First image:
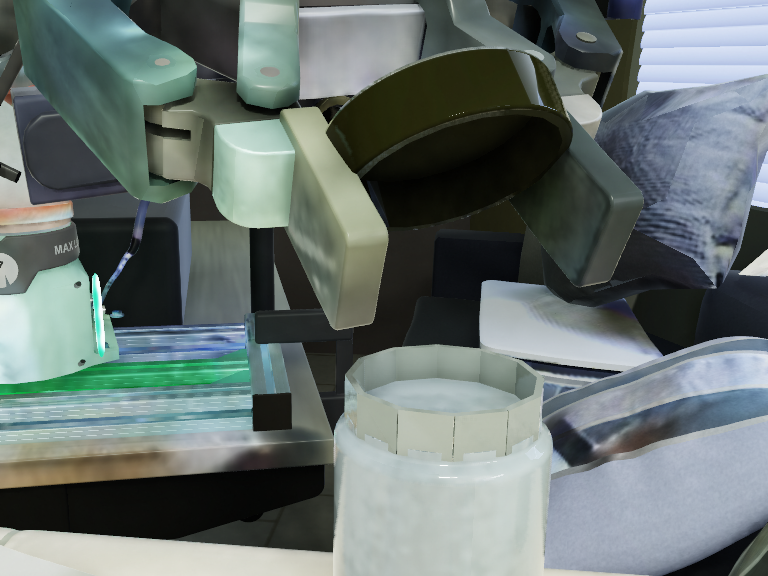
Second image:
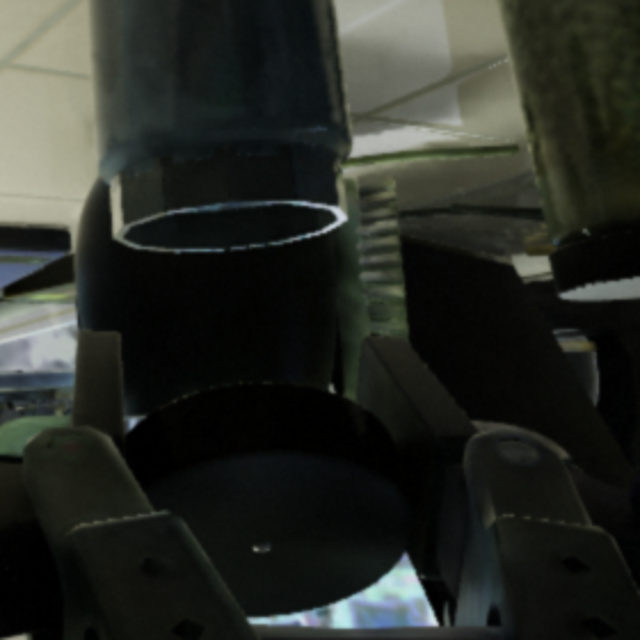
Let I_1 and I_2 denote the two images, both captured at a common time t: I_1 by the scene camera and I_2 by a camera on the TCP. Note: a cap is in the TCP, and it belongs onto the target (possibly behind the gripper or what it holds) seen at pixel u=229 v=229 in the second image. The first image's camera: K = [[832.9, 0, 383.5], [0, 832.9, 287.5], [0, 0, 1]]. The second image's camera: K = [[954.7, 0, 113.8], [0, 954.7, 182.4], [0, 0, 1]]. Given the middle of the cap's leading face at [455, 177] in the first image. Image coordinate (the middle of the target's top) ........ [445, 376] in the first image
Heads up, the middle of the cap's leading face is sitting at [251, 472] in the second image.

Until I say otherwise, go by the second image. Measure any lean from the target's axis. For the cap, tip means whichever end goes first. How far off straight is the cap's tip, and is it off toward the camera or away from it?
37°, away from the camera

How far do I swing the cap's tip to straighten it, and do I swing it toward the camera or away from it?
37°, toward the camera

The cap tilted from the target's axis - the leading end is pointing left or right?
Left

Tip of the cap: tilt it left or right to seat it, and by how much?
Right by 2°
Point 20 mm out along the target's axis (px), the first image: [449, 275]
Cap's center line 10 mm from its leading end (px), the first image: [439, 129]
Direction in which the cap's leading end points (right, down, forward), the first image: [0.28, 0.91, -0.30]
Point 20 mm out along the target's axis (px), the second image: [241, 351]
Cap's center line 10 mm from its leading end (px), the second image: [259, 531]
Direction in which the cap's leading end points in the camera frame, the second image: [0.00, -0.63, 0.78]
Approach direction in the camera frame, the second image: [-0.06, -0.97, 0.25]
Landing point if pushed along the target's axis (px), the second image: [228, 230]
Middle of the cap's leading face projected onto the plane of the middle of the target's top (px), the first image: [447, 377]

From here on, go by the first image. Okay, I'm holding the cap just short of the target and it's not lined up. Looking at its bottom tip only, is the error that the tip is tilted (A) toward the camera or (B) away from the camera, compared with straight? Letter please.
A

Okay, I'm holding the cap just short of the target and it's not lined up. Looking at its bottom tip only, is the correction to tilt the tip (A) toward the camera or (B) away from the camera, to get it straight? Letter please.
B

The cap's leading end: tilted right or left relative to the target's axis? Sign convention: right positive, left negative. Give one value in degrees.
20

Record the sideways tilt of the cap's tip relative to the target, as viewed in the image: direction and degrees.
Right, 20°
